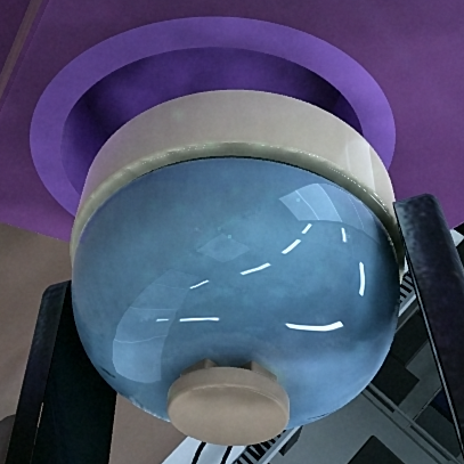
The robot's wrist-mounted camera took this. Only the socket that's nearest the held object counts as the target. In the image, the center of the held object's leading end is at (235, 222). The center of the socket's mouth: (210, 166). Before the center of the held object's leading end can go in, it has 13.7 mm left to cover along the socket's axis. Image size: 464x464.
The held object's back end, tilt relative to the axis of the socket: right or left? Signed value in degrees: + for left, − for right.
3

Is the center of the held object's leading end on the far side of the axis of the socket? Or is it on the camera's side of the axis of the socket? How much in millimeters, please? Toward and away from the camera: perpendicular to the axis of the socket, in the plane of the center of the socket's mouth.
far side, 2.8 mm

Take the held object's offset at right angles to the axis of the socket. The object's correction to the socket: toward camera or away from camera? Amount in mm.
Toward camera, 2.8 mm.

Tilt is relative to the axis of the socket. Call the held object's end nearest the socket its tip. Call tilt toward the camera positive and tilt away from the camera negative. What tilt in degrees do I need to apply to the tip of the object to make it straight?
+13°

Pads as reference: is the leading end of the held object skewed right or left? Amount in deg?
0 degrees
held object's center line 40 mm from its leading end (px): (228, 388)
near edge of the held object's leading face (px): (237, 88)
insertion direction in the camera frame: [0.01, -0.81, 0.59]
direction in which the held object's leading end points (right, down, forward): [0.08, -0.66, 0.75]
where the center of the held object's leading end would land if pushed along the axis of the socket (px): (233, 174)
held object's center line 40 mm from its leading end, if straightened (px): (241, 410)
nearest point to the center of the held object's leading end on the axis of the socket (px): (211, 216)
